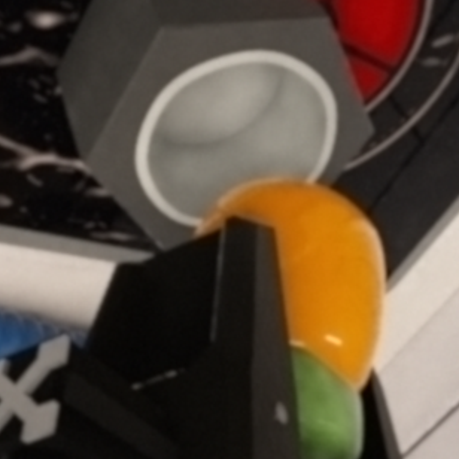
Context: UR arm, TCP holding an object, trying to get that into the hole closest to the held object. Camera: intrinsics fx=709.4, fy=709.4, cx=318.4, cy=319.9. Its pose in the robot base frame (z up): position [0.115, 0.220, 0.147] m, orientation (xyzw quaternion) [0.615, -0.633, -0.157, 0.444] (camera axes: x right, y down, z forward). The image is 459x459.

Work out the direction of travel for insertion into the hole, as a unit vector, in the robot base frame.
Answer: [0.00, 0.00, -1.00]

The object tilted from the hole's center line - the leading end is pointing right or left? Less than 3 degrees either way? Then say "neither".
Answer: Right

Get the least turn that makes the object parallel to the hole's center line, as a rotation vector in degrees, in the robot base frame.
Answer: [27, 10, 0]

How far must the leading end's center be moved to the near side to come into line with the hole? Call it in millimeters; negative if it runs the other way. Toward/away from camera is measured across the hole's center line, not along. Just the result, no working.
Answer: +3.8

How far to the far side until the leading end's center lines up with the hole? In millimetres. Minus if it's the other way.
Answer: -3.8

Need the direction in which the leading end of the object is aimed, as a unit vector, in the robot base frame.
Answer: [0.17, -0.45, -0.88]
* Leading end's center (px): [292, 227]
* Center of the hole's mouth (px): [240, 148]
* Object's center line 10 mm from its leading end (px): [285, 269]
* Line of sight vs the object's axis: 51.6 degrees
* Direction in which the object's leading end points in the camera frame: [0.11, -0.85, 0.52]

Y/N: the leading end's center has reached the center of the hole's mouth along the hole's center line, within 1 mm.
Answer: No
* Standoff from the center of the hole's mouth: 22.3 mm
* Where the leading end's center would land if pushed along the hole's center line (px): [255, 156]
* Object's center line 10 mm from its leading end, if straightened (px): [311, 263]
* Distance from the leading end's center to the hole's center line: 4.4 mm
